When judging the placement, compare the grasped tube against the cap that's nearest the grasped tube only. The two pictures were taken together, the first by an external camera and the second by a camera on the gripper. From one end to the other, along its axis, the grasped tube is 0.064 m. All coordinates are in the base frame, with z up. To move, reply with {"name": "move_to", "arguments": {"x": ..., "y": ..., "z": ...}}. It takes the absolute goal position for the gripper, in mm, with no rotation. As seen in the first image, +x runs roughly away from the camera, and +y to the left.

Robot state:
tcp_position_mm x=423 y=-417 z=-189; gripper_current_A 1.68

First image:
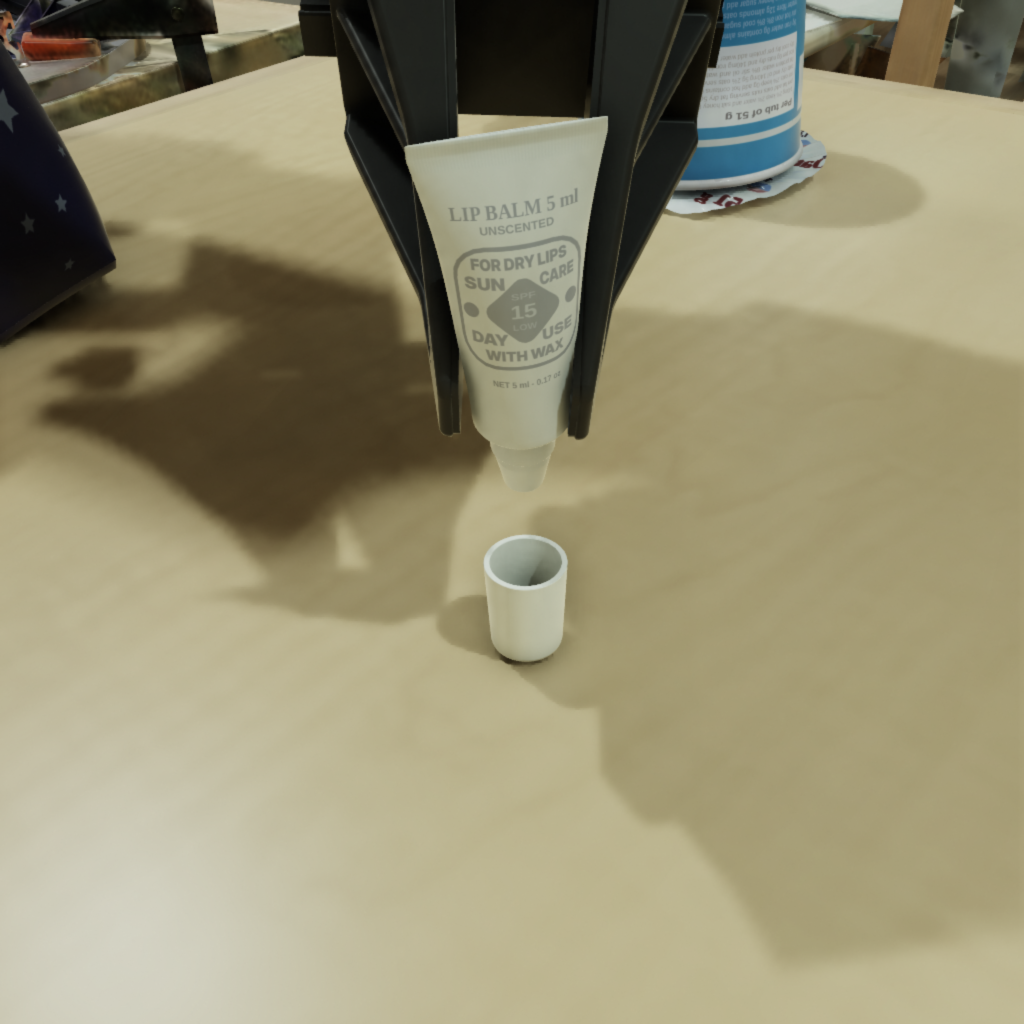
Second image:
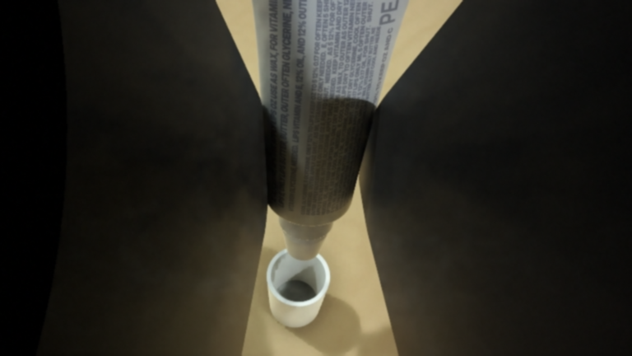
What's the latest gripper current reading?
1.68 A
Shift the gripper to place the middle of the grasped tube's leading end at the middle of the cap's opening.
{"name": "move_to", "arguments": {"x": 421, "y": -417, "z": -206}}
